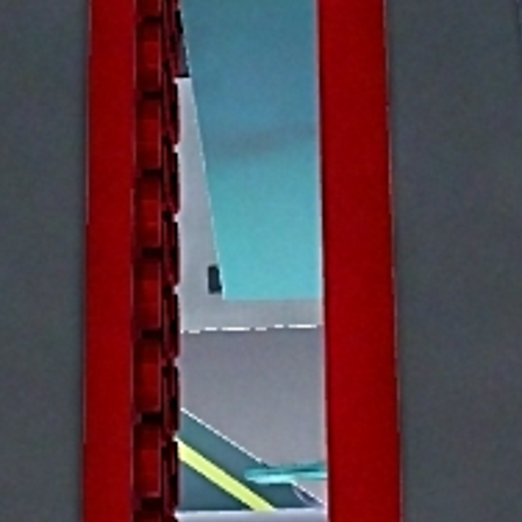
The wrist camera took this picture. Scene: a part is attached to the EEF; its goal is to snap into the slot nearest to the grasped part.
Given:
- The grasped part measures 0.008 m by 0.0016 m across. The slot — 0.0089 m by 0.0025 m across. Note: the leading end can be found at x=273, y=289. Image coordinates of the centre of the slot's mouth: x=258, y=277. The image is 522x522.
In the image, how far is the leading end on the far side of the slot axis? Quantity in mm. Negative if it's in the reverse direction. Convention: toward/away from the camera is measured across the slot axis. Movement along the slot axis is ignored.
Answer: -4
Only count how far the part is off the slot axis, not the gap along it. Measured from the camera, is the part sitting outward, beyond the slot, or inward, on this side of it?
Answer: Inward
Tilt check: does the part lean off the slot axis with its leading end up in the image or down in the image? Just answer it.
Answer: Down
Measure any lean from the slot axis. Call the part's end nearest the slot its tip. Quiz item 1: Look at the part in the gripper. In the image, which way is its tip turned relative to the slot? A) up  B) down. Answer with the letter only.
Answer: B
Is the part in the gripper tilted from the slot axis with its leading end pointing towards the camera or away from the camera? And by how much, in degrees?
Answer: 19° away
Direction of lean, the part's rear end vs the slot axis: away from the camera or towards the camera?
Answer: Towards
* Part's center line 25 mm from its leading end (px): x=266, y=204
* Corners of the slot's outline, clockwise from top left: x=207, y=265, x=308, y=260, x=310, y=289, x=209, y=294
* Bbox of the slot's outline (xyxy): [207, 260, 310, 294]
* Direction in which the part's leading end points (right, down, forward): [0.07, 0.28, 0.96]
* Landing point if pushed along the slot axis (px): x=310, y=277
